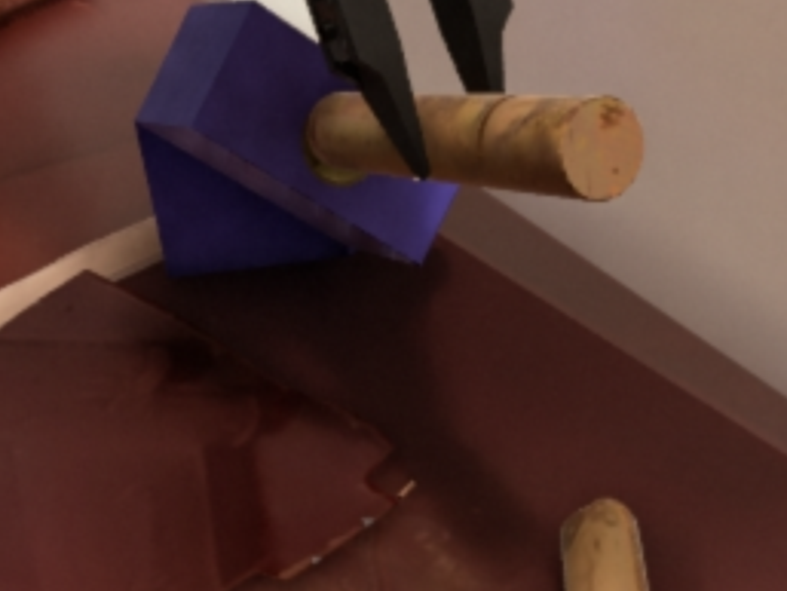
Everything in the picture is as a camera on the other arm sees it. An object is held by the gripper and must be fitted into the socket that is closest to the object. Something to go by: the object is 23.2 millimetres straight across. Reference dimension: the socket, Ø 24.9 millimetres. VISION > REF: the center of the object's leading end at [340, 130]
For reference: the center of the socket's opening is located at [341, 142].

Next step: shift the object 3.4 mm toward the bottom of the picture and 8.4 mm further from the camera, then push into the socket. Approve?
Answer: Yes. It's already straight, so go ahead.
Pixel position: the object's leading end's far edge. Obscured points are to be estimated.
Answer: [373, 134]
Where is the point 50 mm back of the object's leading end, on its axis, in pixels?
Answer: [415, 136]
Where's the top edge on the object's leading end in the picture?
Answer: [343, 92]
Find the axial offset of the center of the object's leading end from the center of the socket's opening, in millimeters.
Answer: 16.1 mm
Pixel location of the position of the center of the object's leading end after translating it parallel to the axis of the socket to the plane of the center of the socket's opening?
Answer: [319, 128]
